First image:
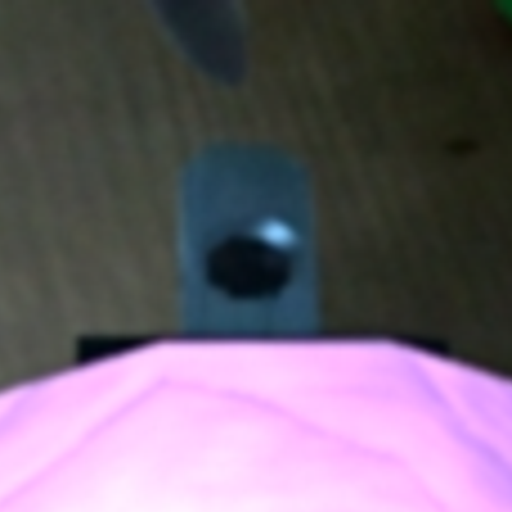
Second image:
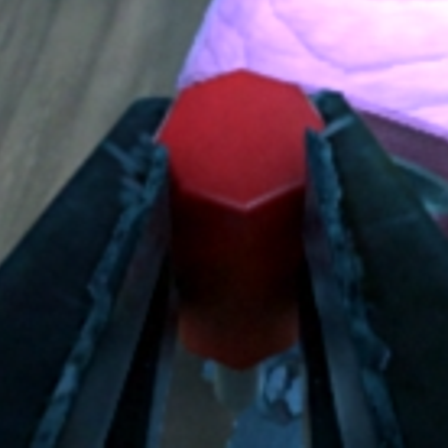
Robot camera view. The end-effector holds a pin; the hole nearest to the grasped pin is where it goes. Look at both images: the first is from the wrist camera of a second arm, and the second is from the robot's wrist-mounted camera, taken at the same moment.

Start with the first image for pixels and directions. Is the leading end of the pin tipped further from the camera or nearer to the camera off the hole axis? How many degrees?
24° further

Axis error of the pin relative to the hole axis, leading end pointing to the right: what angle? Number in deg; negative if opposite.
17

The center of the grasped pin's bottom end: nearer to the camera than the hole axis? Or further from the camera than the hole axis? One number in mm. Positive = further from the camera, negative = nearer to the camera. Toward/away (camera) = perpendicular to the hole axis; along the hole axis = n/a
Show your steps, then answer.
The first image: leading end at (234, 73), hole at (249, 258)
The second image: leading end at (236, 406), hole at (283, 387)
Let g be the gap along the axis, d the offset away from the first image's camera, and s the offset to the right in the first image
s ≈ -1.5 mm
In the first image it looks 12.8 mm out along the axis: 0.73 g + 0.69 d = 12.8
In the second image it looks 4.1 mm across the axis (down is positive): 1.0 d - 0.05 s = 4.1
Solving: g = 13.7 mm, d = 4.0 mm
Final answer: 4.0

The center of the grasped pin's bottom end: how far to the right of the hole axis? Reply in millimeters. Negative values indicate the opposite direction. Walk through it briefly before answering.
Leading end at (234, 73), hole at (249, 258)
Gap along the axis ≈ 13.9 mm
Pushed straight in, it lands at (231, 221)
Its miss has a component of 18.6 px to the left
Scale that way ≈ 12.21 px/mm
Offset = 18.6 / 12.21 = 1.5 mm
Final answer: -1.5
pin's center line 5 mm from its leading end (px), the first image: (215, 39)
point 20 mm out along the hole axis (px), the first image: (255, 39)
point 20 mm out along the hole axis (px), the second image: (218, 359)
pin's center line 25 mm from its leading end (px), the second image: (239, 308)
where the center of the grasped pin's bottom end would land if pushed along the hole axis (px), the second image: (281, 422)

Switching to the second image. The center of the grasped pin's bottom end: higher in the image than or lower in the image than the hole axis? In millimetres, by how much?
4.1 mm lower

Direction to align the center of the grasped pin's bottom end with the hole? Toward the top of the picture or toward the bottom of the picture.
up

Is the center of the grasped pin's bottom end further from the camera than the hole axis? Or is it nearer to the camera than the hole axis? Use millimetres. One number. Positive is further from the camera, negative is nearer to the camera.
-1.2
